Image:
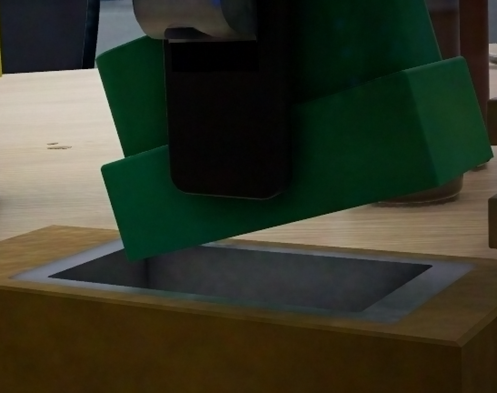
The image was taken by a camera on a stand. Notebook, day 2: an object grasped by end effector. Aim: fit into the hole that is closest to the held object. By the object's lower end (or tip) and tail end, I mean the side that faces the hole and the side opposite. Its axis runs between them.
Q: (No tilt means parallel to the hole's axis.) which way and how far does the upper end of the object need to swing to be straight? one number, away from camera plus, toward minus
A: -6.9°
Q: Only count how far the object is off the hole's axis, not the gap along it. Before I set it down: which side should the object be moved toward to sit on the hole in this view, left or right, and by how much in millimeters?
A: Left, 13.6 millimeters
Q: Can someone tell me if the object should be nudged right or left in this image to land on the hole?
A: It should be nudged left.
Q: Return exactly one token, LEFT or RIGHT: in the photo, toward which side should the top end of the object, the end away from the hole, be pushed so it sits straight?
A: RIGHT
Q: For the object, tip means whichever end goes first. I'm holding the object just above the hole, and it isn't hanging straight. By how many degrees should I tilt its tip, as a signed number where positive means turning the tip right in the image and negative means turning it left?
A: -13.8°
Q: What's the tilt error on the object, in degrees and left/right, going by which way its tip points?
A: 13.8° right
